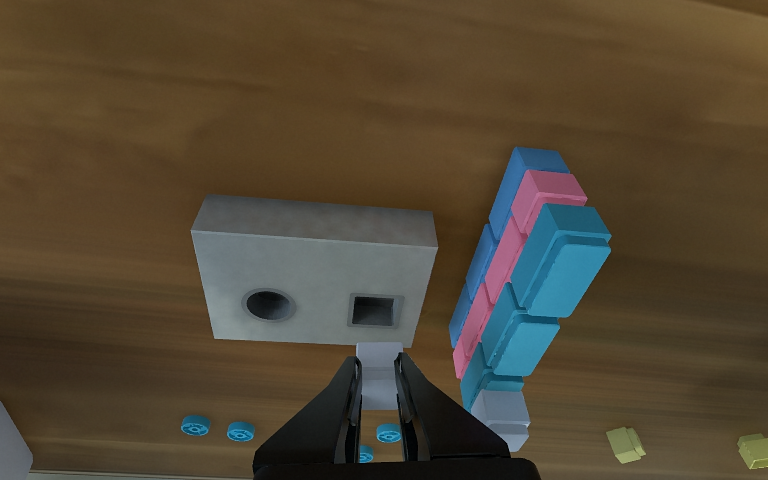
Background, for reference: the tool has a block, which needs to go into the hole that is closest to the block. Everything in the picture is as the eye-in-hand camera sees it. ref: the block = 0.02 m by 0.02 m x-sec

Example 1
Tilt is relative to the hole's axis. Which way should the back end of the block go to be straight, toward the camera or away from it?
Away from the camera, by 14°.
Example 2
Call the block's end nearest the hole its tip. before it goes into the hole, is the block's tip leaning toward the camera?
no
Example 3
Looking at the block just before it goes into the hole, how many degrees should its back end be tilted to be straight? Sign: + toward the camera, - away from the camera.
-14°
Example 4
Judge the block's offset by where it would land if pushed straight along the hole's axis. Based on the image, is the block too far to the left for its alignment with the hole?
No
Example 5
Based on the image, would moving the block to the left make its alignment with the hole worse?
No
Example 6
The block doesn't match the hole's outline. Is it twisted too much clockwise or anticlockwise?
anticlockwise
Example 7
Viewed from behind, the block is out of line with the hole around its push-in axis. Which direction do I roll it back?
Clockwise
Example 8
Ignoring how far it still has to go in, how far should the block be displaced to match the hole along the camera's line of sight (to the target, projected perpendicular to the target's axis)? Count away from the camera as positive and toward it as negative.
+1.7 mm
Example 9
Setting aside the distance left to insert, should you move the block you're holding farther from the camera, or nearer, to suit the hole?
Farther
